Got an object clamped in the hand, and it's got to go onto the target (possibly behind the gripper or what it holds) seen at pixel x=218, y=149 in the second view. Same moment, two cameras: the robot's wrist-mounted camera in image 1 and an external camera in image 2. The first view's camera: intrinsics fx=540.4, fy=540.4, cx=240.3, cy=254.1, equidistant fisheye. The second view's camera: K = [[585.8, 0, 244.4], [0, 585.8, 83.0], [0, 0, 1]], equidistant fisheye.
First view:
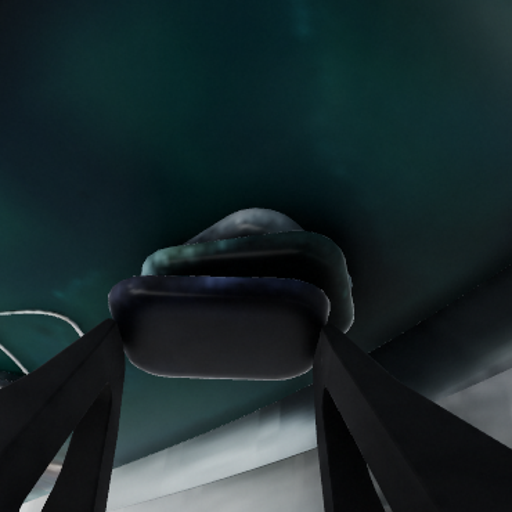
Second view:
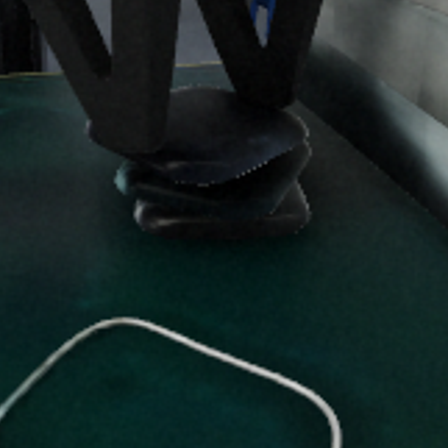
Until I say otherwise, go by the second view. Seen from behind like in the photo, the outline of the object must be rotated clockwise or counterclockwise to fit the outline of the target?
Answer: counterclockwise

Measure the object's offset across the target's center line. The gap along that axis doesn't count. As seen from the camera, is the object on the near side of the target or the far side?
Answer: near

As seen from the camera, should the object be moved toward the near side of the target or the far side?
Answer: far

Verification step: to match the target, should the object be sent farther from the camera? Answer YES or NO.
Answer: YES

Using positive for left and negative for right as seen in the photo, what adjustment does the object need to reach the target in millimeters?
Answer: -4.4 mm

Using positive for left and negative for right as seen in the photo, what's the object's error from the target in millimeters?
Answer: +4.4 mm

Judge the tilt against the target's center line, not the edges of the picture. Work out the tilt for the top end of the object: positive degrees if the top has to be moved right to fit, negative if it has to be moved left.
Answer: -5°

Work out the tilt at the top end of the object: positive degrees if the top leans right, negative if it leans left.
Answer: +5°
